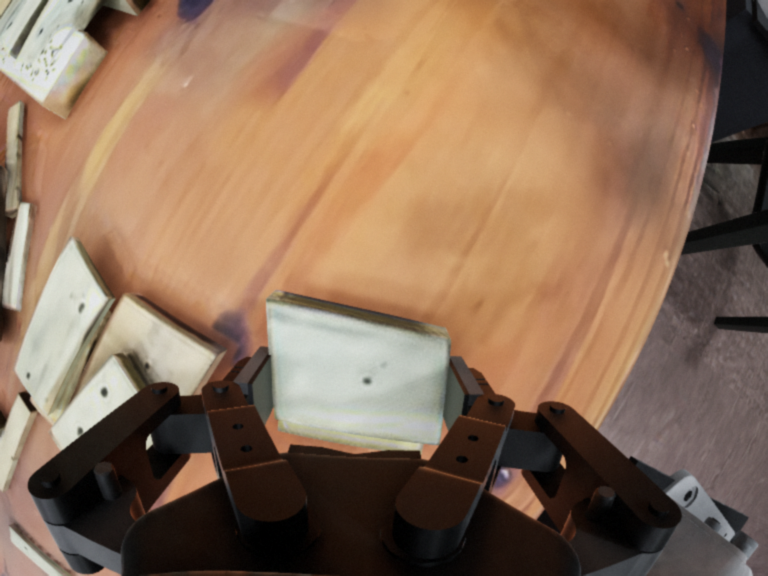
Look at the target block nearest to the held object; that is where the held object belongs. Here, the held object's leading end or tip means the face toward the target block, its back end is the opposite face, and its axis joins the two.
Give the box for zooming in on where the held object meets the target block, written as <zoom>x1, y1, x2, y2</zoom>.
<zoom>170, 230, 480, 540</zoom>
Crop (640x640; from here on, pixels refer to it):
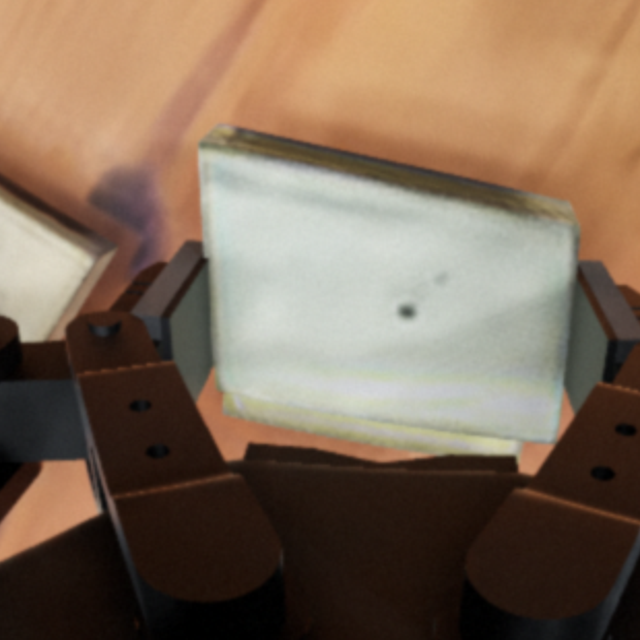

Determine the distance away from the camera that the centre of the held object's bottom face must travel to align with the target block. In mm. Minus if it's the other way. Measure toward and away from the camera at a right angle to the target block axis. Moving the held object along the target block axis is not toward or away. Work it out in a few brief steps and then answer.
Leading end at (390, 278), target block at (383, 361)
Gap along the axis ≈ 7.1 mm
Pushed straight on, it lands at (391, 270)
Its miss has a component of 91.5 px toward the camera
Scale that way ≈ 4.61 px/mm
Offset = 91.5 / 4.61 = 19.8 mm
Final answer: 19.8

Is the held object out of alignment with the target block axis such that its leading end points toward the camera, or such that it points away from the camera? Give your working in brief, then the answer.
Leading end at (390, 278)
10 mm back along its center line: (389, 297)
If it were straight, that would be at (388, 291)
The difference has a component of 6.4 px away from the camera
At about 5.26 px/mm, that's 6.4 / 5.26 = 1.2 mm
Its back end leans asin(1.2 / 10) = 7° that way, so its leading end points toward the camera
Final answer: Toward

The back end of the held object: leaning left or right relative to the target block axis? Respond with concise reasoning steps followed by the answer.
Leading end at (390, 278)
10 mm back along its center line: (389, 297)
If it were straight, that would be at (388, 291)
The difference has a component of 1.5 px right
At about 5.48 px/mm, that's 1.5 / 5.48 = 0.3 mm
Its back end leans asin(0.3 / 10) = 2° that way, so its leading end points left
Final answer: Right

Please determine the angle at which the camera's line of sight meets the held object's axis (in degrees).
20°

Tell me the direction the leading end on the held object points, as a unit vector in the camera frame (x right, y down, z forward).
[-0.04, -0.15, 0.99]

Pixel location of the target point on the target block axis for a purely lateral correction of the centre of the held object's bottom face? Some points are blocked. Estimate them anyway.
(382, 373)
